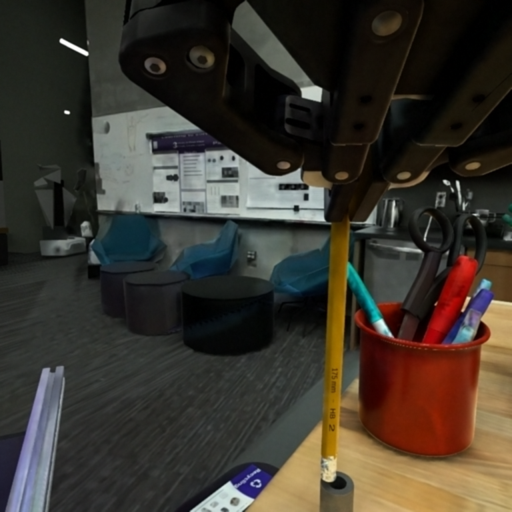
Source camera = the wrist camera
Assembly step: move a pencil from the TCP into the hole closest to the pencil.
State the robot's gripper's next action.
Move the pencil 0.43 cm right and 0.16 cm away from the camera. Then slide it straight in.
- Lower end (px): (328, 476)
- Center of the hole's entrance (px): (337, 482)
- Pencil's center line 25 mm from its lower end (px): (330, 431)
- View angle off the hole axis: 50.9°
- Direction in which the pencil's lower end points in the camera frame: [0.00, 0.98, 0.20]
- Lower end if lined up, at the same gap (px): (337, 475)
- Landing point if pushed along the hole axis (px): (328, 483)
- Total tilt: 1.6°
